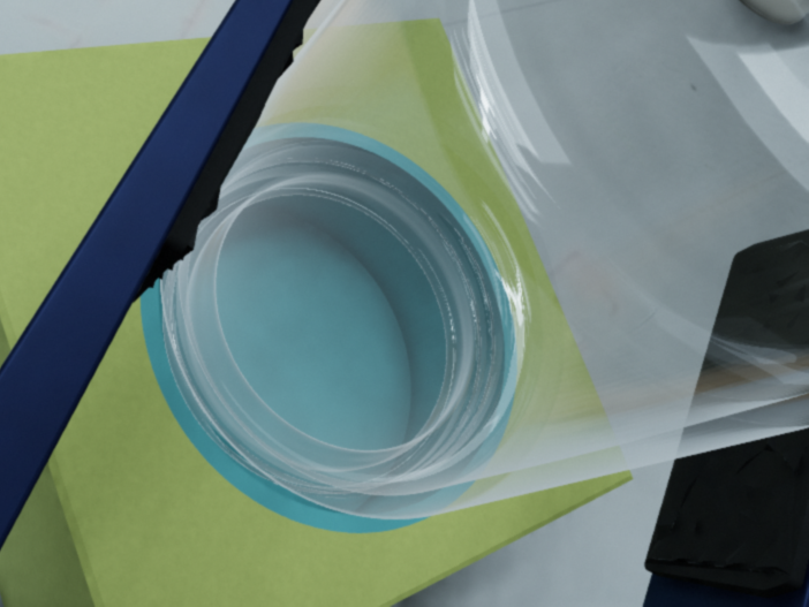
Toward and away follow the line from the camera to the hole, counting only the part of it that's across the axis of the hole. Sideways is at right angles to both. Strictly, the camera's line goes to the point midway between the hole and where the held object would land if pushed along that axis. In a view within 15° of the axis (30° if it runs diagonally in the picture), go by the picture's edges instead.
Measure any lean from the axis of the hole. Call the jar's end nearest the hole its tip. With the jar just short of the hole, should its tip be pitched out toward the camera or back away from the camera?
Out toward the camera

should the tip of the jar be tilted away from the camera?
no

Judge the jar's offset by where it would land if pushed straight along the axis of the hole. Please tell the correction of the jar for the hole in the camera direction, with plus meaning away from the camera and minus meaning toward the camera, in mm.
+9.4 mm

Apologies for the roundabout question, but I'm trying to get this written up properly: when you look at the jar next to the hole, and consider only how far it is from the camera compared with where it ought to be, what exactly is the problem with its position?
It's too close to the camera

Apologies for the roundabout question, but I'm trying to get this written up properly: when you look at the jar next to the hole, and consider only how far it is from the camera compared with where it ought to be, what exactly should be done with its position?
Move it farther from the camera
